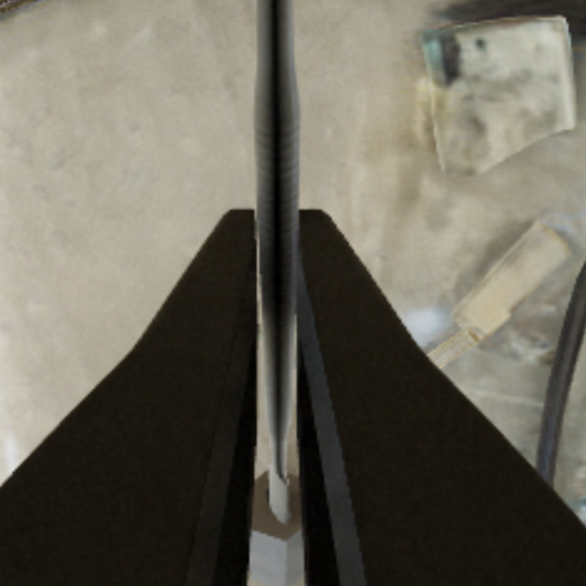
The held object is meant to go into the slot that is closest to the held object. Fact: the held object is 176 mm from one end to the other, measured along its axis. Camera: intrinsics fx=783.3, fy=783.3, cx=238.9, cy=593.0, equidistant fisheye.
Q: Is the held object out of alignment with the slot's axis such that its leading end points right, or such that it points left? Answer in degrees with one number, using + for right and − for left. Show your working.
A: Leading end at x=278, y=518
50 mm back along its center line: x=278, y=431
If it were straight, that would be at x=277, y=411
The difference has a component of 0.9 px right
At about 5.98 px/mm, that's 0.9 / 5.98 = 0.2 mm
Its back end leans asin(0.2 / 50) = 0° that way
=> 0
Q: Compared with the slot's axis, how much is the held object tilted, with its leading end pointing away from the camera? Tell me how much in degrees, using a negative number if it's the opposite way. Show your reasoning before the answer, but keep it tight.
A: If it were straight, the held object would be seen about 21° from end-on
It's seen about 17° from end-on
Its back end leans 21 - 17 = 4° towards the camera, so its leading end points away from the camera
=> 4
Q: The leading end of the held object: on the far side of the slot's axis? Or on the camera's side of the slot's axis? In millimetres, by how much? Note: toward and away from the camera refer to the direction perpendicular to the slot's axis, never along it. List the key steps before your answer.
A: Leading end at x=278, y=518, slot at x=278, y=503
Gap along the axis ≈ 0.2 mm
Pushed straight in, it lands at x=278, y=518
Its miss has a component of 14.8 px towards the camera
Scale that way ≈ 4.07 px/mm
Offset = 14.8 / 4.07 = 3.6 mm
=> camera's side, 3.6 mm
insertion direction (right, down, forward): [0.05, 0.27, 0.96]
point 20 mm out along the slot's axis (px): x=277, y=466
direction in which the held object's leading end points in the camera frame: [0.05, 0.20, 0.98]
